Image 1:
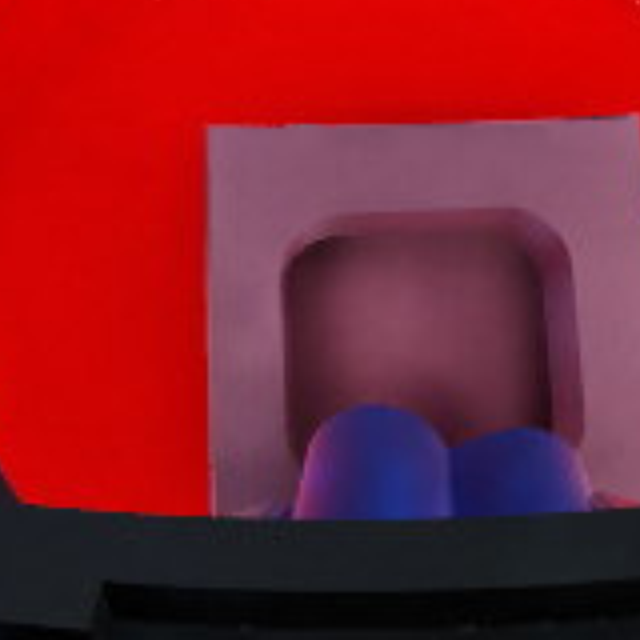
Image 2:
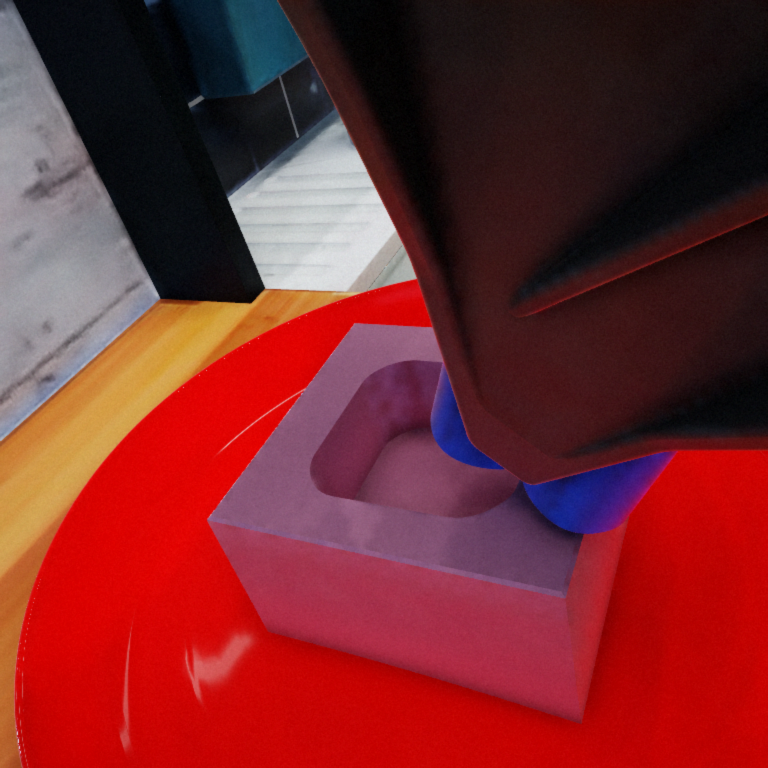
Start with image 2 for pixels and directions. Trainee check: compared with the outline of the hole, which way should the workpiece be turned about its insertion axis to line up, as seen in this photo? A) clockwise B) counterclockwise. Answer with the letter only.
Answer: B
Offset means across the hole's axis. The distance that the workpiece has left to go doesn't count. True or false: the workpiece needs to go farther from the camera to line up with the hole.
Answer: True
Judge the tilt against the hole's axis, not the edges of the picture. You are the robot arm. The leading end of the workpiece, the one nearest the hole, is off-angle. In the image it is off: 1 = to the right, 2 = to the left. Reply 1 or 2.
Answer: 2
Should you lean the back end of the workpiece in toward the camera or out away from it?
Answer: away
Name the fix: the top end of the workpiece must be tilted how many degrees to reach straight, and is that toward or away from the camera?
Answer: 16.8 degrees away from the camera
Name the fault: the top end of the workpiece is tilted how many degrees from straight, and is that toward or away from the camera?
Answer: 16.8 degrees toward the camera
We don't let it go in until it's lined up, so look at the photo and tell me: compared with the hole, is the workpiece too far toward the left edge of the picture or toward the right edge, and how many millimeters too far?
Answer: Toward the right edge, 22.3 mm
